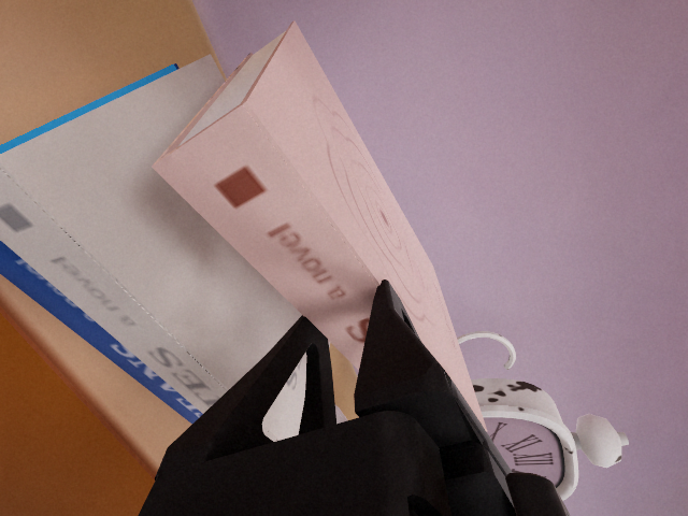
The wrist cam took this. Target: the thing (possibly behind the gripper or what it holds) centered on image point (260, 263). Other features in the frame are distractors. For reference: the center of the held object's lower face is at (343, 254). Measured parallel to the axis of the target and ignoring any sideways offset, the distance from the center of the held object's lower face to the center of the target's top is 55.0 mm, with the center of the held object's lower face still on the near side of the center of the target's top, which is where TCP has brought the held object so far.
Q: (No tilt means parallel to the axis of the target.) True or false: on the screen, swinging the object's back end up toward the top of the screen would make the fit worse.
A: True

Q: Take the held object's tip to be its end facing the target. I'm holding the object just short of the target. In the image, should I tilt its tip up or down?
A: Up

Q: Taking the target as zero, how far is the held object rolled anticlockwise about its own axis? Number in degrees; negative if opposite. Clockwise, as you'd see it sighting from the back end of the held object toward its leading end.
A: 4.1

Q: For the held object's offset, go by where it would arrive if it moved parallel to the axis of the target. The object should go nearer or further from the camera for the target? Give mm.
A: Nearer, 11.9 mm.

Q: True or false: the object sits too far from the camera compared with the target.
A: True

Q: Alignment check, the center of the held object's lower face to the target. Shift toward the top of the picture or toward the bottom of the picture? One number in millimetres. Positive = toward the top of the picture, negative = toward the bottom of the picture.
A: 7.1

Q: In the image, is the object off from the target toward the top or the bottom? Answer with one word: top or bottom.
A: bottom
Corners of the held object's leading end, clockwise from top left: (248, 54), (399, 279), (434, 445), (150, 167)
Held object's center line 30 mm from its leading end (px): (385, 235)
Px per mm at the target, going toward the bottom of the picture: 1.5
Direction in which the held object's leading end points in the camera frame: [-0.86, 0.40, 0.31]
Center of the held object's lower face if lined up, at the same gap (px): (335, 245)
